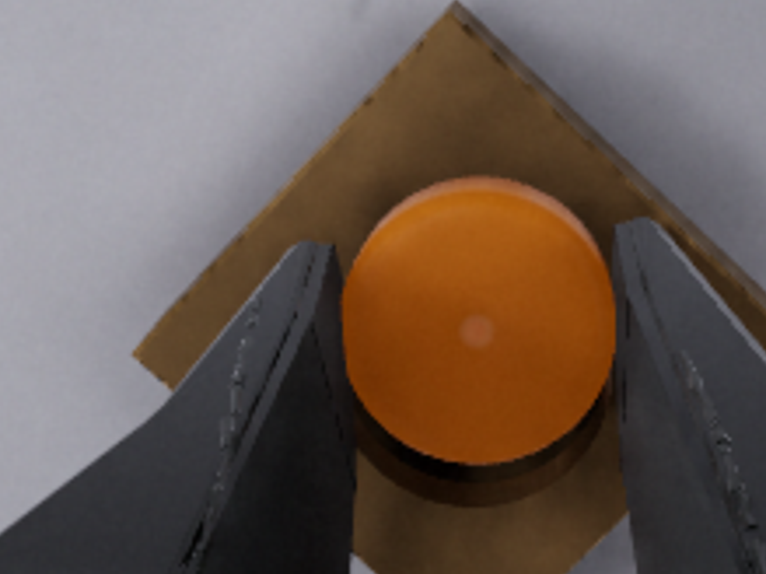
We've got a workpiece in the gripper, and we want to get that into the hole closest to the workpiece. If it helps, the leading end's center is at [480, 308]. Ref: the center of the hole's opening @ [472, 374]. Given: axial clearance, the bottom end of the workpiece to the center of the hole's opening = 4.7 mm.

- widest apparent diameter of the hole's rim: 279 px
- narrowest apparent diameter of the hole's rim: 268 px
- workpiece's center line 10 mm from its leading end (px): [476, 329]
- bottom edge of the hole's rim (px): [471, 507]
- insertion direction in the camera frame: [0.05, -0.22, 0.98]
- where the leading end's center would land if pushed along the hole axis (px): [481, 296]

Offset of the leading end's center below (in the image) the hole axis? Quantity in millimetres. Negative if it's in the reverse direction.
-6.6

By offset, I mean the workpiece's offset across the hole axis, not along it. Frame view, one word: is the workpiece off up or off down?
up

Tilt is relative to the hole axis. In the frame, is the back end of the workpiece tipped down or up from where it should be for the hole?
up

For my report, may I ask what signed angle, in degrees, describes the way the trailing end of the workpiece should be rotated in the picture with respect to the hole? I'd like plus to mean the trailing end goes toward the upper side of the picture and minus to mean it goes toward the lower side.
-4°
